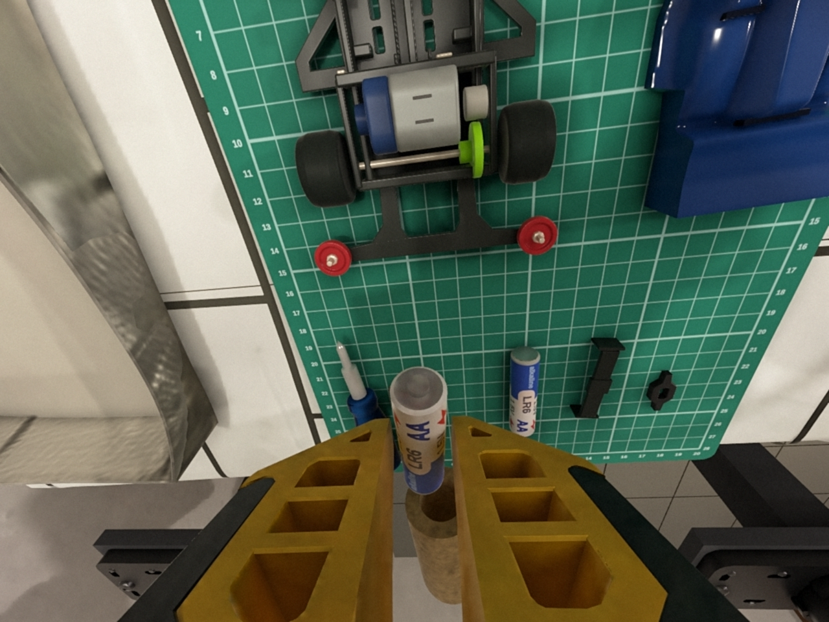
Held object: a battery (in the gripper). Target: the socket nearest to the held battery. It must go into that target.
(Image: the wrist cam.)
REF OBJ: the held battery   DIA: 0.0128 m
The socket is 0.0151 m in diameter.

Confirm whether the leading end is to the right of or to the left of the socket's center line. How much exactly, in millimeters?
Left, 4 mm
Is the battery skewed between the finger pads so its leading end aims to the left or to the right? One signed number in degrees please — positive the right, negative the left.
0
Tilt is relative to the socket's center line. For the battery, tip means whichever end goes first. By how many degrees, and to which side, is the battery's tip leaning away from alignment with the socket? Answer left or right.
3 degrees, left
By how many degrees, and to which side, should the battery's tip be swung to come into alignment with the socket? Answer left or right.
3 degrees, right
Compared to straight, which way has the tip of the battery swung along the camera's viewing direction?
Away from the camera
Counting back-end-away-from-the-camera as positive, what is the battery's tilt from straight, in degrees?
-14 degrees
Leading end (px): (424, 474)
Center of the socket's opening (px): (440, 499)
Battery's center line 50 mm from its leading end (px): (418, 386)
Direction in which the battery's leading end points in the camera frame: [0.05, 0.73, 0.68]
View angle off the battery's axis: 20°
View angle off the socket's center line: 31°
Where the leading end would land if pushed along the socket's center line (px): (429, 502)
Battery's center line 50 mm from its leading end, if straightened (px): (400, 350)
